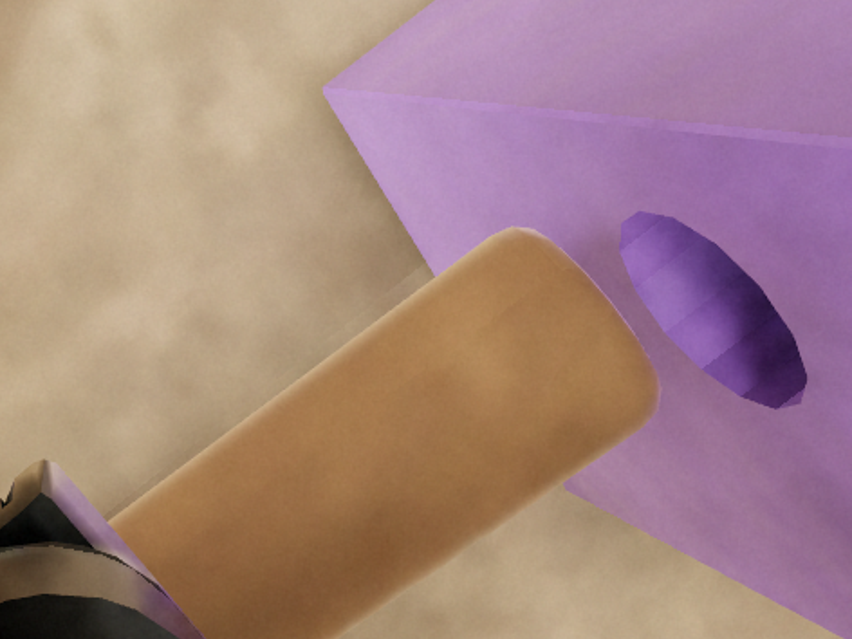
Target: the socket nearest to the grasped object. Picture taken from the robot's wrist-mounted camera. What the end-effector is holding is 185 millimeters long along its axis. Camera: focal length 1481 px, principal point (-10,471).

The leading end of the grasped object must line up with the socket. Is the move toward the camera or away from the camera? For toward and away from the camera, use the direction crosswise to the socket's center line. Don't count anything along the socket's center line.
Away
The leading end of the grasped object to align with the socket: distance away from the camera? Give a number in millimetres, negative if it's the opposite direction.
6.4
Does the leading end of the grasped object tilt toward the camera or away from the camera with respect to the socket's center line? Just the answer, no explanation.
Toward
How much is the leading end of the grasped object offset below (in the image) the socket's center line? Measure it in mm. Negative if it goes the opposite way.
-5.4
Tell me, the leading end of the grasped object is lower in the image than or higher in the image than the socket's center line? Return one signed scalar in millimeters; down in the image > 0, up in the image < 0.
-5.4
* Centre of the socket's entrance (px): (708,311)
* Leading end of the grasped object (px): (599,307)
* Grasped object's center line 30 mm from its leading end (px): (281,531)
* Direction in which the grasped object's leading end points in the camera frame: [0.78, -0.59, -0.22]
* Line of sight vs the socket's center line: 68 degrees
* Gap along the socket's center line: 8.6 mm
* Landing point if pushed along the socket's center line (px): (689,238)
